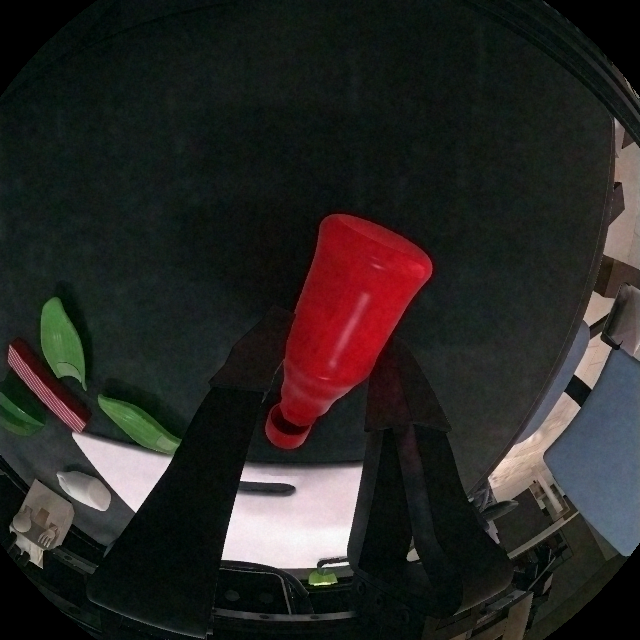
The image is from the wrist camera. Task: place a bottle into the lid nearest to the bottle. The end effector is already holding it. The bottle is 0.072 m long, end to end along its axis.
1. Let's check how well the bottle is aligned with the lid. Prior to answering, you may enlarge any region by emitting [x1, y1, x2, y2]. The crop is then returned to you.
[180, 290, 410, 520]
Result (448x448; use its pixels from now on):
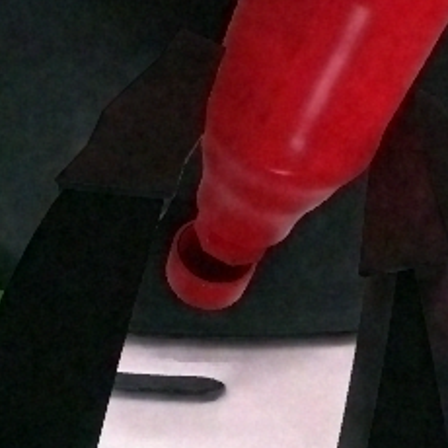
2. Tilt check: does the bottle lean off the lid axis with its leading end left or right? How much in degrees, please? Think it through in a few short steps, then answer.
Leading end at (232, 233)
50 mm back along its center line: (332, 28)
If it were straight, that would be at (316, 22)
The difference has a component of 16.6 px right
At about 7.01 px/mm, that's 16.6 / 7.01 = 2.4 mm
Its back end leans asin(2.4 / 50) = 3° that way, so its leading end points left
=> 3° left
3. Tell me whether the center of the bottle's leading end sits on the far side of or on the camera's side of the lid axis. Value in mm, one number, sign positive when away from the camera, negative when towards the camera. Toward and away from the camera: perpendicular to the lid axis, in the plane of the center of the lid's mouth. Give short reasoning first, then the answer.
Leading end at (232, 233), lid at (215, 250)
Gap along the axis ≈ 17.8 mm
Pushed straight in, it lands at (213, 278)
Its miss has a component of 26.9 px towards the camera
Scale that way ≈ 3.48 px/mm
Offset = 26.9 / 3.48 = 7.7 mm
=> -7.7
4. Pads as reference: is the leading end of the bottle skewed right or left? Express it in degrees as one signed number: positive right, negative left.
-1
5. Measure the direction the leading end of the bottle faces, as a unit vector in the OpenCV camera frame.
[-0.33, 0.79, 0.52]
